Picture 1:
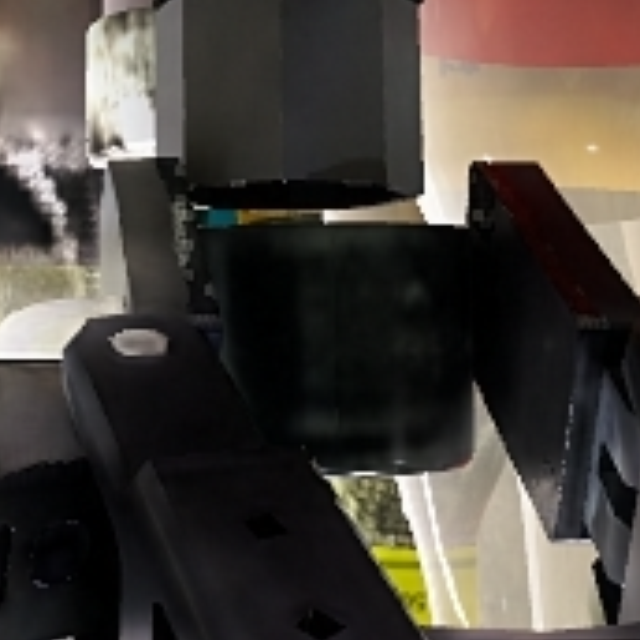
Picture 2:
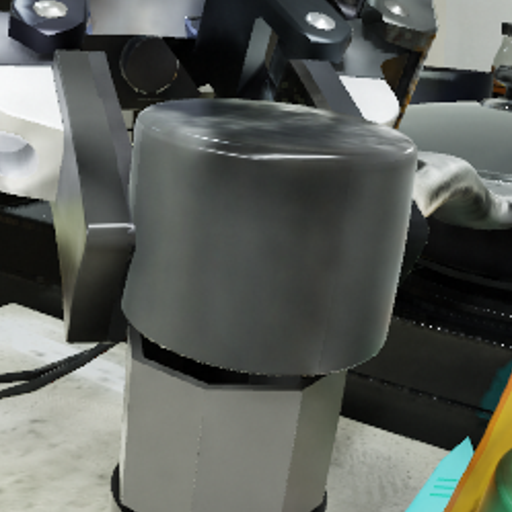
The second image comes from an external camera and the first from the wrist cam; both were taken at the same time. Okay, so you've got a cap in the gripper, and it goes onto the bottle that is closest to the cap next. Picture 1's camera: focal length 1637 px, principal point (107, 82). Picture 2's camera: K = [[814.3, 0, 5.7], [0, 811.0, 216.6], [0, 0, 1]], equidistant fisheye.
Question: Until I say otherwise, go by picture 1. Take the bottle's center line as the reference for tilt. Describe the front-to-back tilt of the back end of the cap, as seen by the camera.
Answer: Leaning away from the camera

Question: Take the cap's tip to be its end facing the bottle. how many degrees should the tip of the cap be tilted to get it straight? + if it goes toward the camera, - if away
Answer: -4°

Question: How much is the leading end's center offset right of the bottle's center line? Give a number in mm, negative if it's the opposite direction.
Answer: 2.4

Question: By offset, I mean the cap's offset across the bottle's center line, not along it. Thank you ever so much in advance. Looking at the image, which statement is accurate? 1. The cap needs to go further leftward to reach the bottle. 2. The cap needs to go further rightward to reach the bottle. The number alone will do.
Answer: 1
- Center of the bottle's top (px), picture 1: (287, 197)
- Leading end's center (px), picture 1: (311, 228)
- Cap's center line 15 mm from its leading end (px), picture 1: (315, 372)
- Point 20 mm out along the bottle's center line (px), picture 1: (290, 388)
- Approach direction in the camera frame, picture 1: [0.01, -0.98, 0.19]
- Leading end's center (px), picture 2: (253, 314)
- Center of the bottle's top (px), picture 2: (235, 342)
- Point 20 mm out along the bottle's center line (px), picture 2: (248, 185)
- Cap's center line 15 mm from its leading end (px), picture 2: (269, 198)
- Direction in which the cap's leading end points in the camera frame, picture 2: [-0.03, 0.95, 0.31]
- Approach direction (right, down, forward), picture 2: [0.00, 0.97, 0.25]
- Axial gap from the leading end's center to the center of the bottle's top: 3.4 mm
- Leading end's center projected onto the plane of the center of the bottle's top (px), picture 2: (250, 339)
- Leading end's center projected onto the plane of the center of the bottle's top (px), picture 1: (310, 196)
